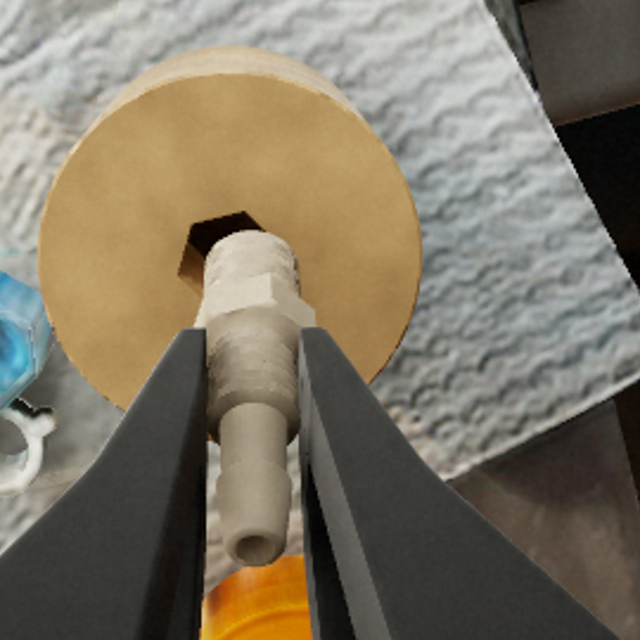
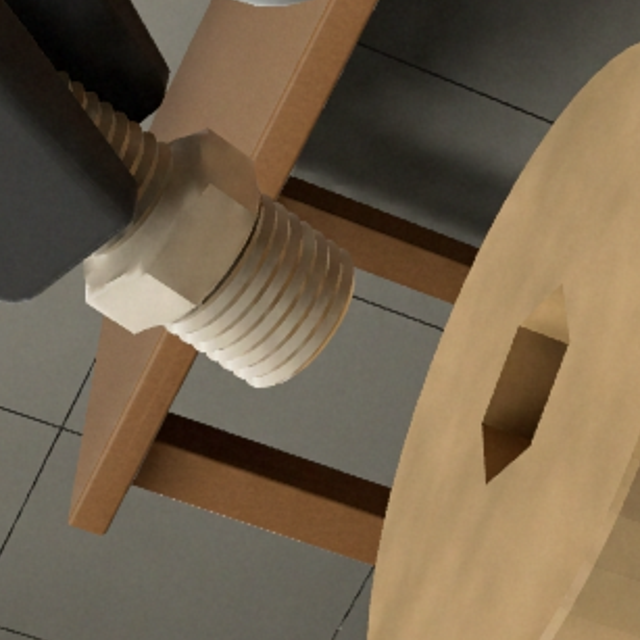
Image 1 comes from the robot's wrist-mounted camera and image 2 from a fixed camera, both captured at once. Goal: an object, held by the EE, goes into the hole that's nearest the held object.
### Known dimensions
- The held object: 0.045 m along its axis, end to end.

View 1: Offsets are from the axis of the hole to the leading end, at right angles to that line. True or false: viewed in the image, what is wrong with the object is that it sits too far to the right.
True
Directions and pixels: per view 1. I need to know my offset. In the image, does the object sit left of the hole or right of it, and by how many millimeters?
Right of it, 3.3 mm
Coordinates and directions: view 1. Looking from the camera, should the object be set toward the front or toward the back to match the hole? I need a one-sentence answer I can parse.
It should be set toward the back.
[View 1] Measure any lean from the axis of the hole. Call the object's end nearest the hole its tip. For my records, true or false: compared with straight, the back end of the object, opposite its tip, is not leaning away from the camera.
False
